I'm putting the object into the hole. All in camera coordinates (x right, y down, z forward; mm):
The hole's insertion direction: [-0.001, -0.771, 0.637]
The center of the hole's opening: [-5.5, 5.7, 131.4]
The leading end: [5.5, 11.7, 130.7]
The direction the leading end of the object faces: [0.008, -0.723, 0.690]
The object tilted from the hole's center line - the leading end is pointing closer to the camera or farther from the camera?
Farther
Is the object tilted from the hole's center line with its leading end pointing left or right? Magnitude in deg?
Right, 0.5°
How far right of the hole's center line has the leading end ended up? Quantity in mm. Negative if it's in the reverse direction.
11
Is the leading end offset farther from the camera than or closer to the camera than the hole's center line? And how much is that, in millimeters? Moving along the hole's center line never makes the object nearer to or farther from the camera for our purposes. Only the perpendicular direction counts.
Farther, 3 mm
